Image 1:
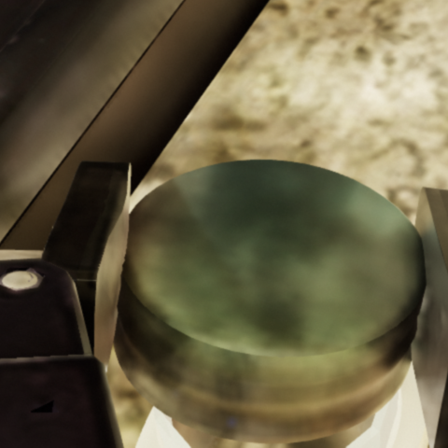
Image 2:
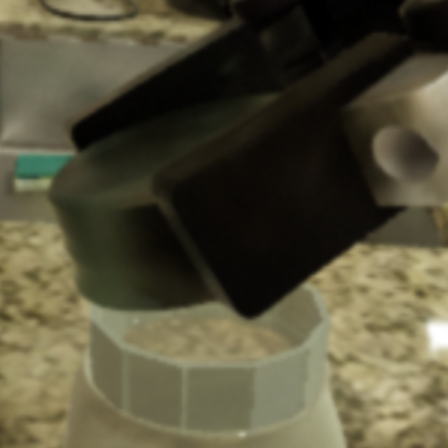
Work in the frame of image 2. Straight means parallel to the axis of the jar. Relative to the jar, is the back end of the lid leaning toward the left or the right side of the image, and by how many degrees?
Toward the left side, 19 degrees
